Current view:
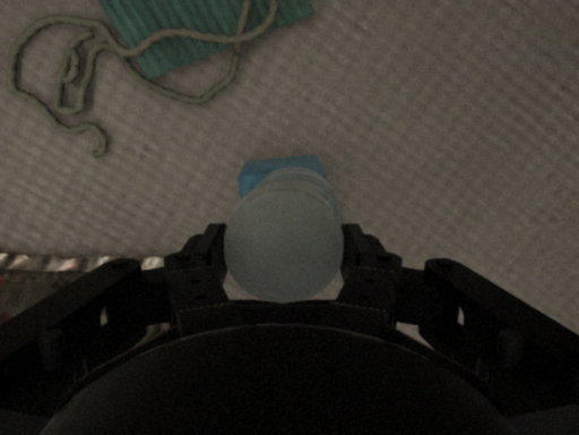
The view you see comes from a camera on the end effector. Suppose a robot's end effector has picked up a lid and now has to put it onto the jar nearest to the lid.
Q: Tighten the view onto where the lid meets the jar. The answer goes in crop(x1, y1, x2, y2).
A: crop(200, 120, 440, 360)
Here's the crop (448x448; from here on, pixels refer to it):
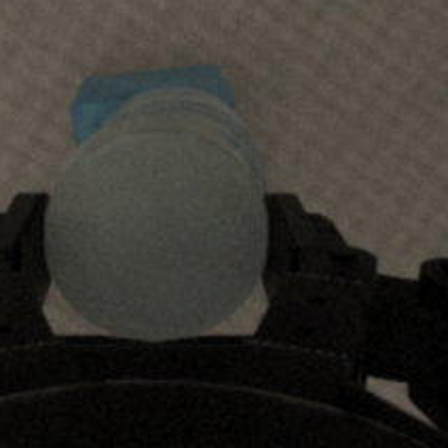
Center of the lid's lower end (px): (156, 214)
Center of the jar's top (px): (178, 207)
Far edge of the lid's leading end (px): (163, 309)
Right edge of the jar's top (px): (265, 200)
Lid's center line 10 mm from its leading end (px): (156, 228)
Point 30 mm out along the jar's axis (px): (182, 249)
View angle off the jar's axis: 18 deg
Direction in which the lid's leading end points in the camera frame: [-0.02, -0.28, 0.96]
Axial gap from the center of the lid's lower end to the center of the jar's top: 0.0123 m
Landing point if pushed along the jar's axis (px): (155, 199)

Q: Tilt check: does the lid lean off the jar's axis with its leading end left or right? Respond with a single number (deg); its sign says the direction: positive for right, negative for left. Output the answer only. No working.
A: 0

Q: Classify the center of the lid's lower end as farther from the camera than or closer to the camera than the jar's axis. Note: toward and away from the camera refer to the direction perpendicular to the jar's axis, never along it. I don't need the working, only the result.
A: Closer

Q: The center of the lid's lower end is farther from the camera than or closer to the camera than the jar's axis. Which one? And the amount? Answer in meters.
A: 0.0025 m closer

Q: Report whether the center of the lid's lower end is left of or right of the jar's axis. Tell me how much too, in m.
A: 0.0056 m left

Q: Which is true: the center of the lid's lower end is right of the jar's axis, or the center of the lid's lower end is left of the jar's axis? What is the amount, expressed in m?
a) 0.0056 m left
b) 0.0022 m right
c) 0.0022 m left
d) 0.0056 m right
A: a
